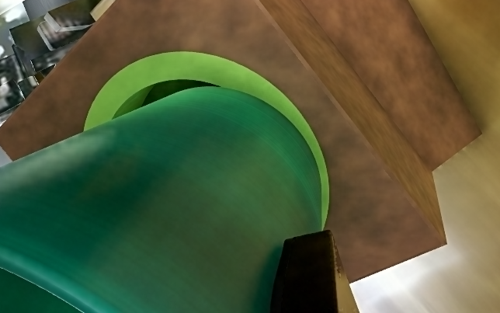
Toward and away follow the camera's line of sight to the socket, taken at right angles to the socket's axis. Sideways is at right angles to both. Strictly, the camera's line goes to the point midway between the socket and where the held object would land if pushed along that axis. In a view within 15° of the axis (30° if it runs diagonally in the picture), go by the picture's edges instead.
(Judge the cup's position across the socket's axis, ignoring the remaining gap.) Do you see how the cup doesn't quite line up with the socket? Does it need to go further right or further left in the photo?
It needs to go further left.
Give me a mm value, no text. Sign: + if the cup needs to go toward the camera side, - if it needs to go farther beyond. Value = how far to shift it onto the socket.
-12.1
